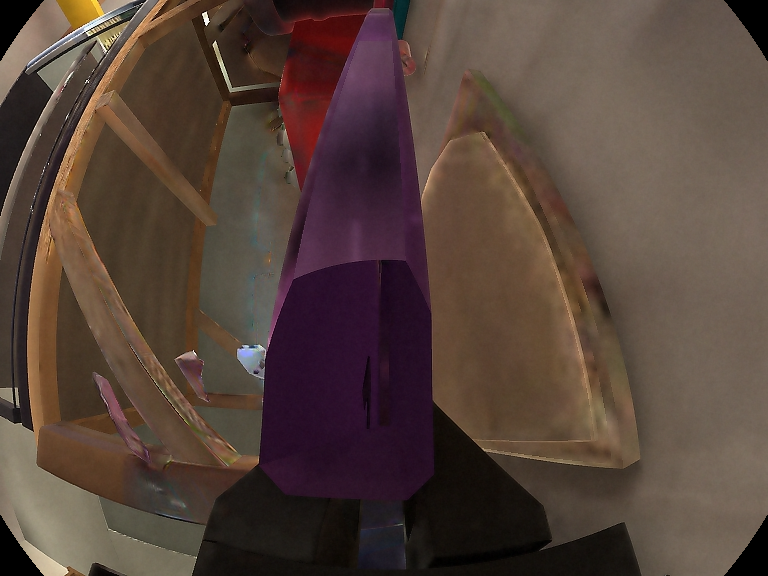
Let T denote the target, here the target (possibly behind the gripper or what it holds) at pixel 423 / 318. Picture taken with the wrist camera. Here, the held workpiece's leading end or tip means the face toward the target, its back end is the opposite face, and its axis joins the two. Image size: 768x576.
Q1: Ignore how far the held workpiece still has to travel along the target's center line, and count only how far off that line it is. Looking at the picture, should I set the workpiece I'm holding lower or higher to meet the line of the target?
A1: lower
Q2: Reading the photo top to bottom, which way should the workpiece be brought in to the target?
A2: Toward the bottom
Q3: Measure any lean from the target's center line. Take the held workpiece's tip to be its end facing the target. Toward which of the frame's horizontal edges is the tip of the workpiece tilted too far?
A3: Toward the bottom edge
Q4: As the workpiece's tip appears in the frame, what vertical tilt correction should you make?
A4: Tip tilted up
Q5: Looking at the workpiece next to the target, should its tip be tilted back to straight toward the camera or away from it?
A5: Its tip should be tilted back away from the camera.
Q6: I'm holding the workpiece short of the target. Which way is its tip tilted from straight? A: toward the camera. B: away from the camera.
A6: A
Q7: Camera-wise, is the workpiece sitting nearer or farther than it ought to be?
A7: nearer
